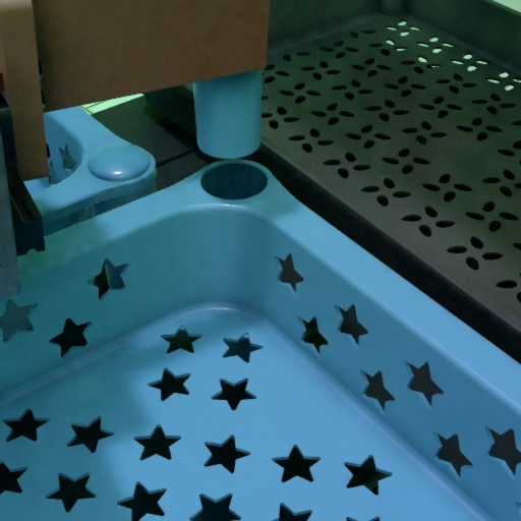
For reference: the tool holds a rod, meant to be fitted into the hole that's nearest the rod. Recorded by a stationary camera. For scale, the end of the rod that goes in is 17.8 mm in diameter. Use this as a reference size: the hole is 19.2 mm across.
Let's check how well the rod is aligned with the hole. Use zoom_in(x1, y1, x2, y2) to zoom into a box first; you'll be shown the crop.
zoom_in(140, 60, 340, 260)
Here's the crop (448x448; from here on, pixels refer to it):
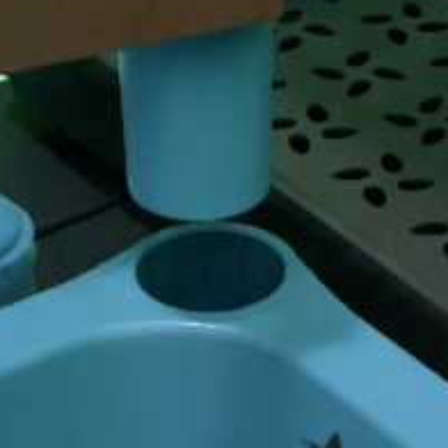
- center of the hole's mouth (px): [210, 268]
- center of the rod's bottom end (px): [200, 190]
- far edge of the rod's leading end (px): [199, 154]
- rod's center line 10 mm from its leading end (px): [197, 118]
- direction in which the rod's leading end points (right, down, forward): [0.01, 0.79, 0.61]
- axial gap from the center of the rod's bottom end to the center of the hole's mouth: 14.2 mm
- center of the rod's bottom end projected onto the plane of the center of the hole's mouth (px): [202, 285]
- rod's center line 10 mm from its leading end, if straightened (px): [197, 118]
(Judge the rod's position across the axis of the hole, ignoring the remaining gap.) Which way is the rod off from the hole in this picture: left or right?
left
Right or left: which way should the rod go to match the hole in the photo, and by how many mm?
Right, 1.1 mm
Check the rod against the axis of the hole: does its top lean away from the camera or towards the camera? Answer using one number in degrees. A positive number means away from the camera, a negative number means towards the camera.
1
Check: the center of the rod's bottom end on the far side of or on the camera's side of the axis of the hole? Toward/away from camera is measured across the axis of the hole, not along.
camera's side
